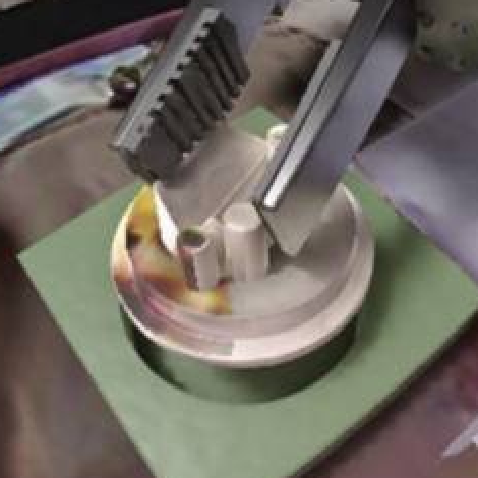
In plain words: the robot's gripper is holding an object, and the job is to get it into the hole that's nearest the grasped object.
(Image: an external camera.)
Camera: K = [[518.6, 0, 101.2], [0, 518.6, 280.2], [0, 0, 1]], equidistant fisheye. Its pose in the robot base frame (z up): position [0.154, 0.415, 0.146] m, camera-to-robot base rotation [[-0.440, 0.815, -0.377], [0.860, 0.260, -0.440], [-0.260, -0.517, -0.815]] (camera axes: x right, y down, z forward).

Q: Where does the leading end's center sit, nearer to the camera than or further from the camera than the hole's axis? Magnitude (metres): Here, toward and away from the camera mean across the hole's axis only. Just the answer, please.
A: 0.0009 m further
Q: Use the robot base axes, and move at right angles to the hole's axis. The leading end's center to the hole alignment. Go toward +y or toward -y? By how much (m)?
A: 0.0002 m -y
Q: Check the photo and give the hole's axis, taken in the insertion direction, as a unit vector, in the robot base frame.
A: [0.00, 0.00, -1.00]
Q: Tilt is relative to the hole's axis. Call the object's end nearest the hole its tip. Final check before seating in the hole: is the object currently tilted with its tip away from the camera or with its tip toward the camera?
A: It is tilted with its tip 4° toward the camera.
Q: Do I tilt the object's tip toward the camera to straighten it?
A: No.
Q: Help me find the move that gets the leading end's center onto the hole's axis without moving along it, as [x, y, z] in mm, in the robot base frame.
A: [1.0, -0.2, 0.0]
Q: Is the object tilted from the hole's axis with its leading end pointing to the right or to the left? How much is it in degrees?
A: 1° right
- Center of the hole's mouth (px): (242, 282)
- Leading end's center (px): (242, 250)
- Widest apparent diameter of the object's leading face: 257 px
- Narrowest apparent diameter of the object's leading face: 206 px
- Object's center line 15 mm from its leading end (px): (238, 210)
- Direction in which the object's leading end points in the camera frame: [0.26, 0.58, 0.77]
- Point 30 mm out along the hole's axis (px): (237, 215)
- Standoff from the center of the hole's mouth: 0.0145 m
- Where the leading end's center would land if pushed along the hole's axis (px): (244, 279)
